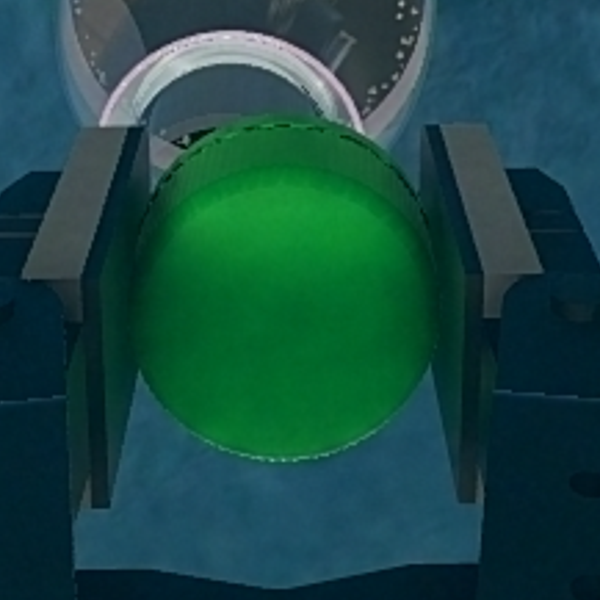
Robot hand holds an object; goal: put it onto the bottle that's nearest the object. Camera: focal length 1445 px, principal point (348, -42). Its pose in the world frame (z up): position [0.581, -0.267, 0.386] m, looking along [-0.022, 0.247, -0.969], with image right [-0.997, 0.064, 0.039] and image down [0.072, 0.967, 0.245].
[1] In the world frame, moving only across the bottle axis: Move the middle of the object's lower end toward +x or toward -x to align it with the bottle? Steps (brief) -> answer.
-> Move to the right ≈ -6.6 mm, along [-0.99, 0.13, 0.00]
Move away from the viewer ≈ 0.4 mm, along [0.13, 0.99, 0.00]
x: -6.6 × -0.99 + 0.4 × 0.13 = 6.6 mm
=> +x

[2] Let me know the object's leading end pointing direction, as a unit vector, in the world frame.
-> [0.01, 0.06, -1.00]

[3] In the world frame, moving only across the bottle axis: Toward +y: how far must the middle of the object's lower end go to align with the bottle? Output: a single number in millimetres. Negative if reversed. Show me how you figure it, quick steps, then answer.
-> Move to the right ≈ -6.6 mm, along [-0.99, 0.13, 0.00]
Move away from the viewer ≈ 0.4 mm, along [0.13, 0.99, 0.00]
y: -6.6 × 0.13 + 0.4 × 0.99 = -0.5 mm
=> -0.5

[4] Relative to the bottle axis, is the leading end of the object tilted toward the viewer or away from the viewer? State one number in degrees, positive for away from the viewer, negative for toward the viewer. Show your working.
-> If it were straight, the object would be seen about 26° from end-on
It's seen about 22° from end-on
Its tail end leans 26 - 22 = 4° toward the viewer, so its leading end points away from the viewer
=> 4

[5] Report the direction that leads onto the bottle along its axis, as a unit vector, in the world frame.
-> [0.00, 0.00, -1.00]
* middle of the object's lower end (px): (284, 253)
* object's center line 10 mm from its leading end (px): (284, 292)
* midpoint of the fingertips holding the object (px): (285, 233)
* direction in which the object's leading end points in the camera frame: [-0.05, -0.19, 0.98]
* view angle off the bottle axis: 25 deg
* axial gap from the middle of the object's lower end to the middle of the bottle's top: 8.5 mm
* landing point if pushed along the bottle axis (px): (284, 219)
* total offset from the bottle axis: 6.6 mm
